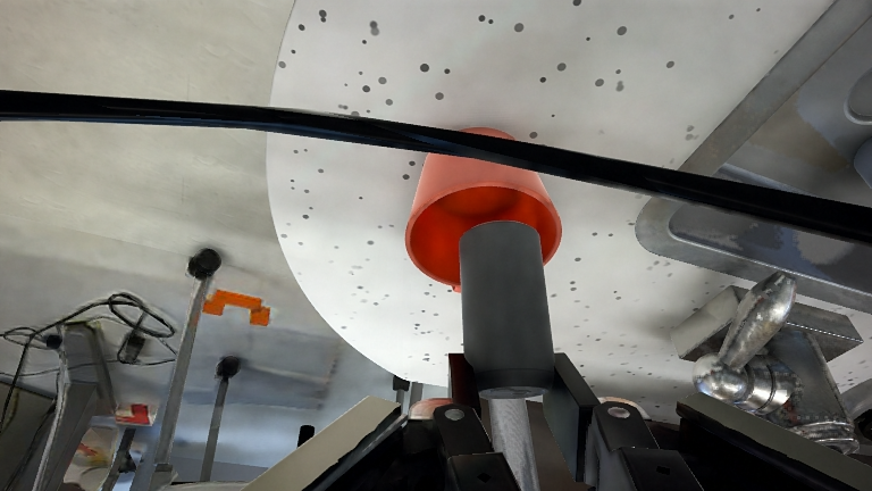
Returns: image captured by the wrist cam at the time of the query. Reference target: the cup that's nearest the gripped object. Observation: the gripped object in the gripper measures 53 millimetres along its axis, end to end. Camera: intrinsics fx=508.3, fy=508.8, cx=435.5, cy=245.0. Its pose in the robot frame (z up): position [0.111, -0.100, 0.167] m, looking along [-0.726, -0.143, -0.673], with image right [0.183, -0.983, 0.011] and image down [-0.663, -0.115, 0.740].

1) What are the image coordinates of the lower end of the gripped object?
(498, 236)
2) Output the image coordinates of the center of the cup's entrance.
(483, 242)
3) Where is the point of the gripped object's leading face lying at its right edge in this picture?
(538, 232)
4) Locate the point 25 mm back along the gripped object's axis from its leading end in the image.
(504, 304)
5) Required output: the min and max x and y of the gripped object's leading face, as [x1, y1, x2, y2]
[459, 217, 537, 252]
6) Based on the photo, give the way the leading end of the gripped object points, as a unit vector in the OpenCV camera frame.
[-0.02, -0.90, 0.43]
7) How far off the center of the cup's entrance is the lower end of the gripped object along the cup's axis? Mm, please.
4.9 mm
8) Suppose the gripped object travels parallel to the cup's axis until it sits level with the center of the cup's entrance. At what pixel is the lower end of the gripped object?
(497, 226)
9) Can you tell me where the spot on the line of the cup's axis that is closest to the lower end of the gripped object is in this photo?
(484, 252)
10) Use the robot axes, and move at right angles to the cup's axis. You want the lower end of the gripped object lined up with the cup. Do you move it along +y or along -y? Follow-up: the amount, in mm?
+y, 2.9 mm
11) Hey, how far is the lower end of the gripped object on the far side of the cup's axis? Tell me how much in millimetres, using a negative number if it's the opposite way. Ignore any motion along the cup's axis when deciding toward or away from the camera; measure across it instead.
-7.5
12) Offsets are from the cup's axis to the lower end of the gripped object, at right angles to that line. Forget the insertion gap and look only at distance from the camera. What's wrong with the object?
Too close to the camera.
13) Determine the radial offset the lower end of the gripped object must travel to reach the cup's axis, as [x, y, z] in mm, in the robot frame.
[-9.0, 2.9, 0.0]
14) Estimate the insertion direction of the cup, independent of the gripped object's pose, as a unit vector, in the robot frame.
[0.00, 0.00, -1.00]
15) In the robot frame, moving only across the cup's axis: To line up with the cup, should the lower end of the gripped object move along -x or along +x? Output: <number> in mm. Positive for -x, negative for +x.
9.0
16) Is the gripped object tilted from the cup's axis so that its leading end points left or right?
right
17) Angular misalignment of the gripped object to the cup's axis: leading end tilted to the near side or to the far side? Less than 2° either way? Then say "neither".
near side
